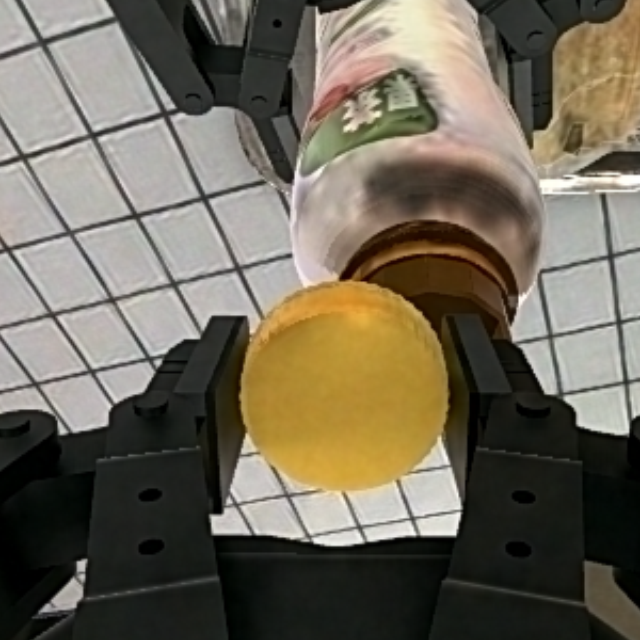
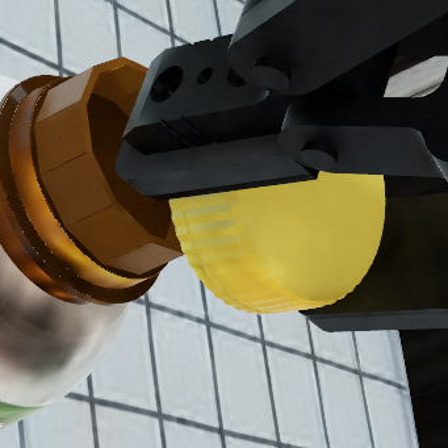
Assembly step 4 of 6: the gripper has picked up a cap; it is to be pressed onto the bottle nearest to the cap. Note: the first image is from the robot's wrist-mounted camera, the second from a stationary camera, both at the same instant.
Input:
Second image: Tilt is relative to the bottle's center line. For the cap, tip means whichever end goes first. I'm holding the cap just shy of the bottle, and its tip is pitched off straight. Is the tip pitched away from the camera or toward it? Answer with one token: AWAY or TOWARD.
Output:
AWAY
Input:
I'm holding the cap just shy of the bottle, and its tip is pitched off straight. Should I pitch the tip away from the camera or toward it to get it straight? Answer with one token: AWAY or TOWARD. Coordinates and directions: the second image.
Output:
TOWARD
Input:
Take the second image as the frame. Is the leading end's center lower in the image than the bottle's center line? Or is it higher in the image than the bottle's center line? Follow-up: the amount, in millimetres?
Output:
lower, 13.0 mm
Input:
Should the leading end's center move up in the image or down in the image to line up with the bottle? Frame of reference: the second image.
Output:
up
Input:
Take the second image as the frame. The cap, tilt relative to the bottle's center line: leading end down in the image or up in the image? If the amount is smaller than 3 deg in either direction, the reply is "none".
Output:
up
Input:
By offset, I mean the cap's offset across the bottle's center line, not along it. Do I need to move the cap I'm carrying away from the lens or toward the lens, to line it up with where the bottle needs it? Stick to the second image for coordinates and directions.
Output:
I need to move it toward the lens.
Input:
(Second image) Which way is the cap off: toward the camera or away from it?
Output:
Away from the camera, 11.5 mm.
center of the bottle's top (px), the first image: [429, 352]
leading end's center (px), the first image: [344, 373]
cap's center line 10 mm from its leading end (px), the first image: [344, 397]
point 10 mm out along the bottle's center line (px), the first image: [433, 386]
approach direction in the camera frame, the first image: [0.03, -0.61, 0.80]
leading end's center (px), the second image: [253, 195]
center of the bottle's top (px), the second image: [154, 154]
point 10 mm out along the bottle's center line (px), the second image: [202, 130]
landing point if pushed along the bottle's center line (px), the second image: [222, 209]
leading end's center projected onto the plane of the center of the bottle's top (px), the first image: [344, 351]
